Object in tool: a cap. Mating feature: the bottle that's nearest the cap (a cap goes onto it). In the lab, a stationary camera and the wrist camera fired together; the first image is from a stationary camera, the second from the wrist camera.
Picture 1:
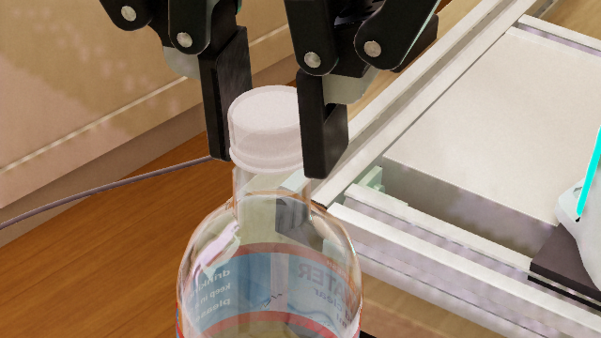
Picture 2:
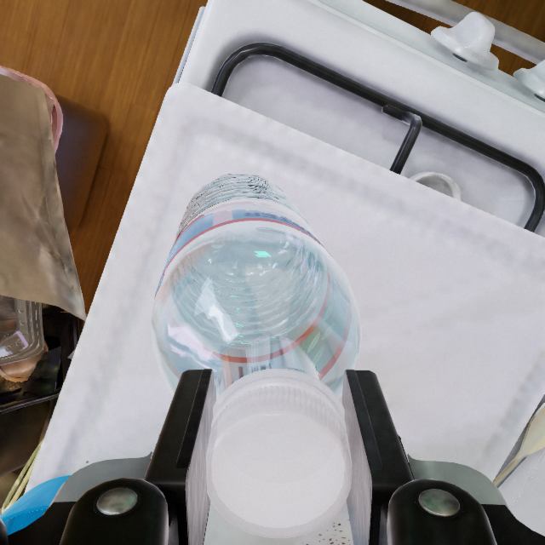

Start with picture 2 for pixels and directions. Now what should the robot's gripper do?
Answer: Tilt the cap's rear end 7° right, pivoting on its leading end. Move the cap 1 mm away from the camera. Then push it straight on.
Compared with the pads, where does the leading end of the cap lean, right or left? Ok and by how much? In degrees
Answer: 0°
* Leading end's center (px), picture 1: (275, 148)
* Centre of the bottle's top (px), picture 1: (272, 172)
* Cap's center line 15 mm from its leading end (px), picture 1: (271, 106)
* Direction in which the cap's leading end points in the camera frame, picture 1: [0.07, 0.81, 0.58]
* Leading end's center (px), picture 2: (278, 432)
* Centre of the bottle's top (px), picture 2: (273, 416)
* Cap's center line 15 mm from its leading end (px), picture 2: (277, 479)
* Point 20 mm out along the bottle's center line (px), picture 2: (284, 474)
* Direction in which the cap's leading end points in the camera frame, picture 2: [0.02, -0.27, 0.96]
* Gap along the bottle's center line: 9 mm
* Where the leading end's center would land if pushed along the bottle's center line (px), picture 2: (274, 410)
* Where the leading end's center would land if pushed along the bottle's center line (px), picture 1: (275, 170)
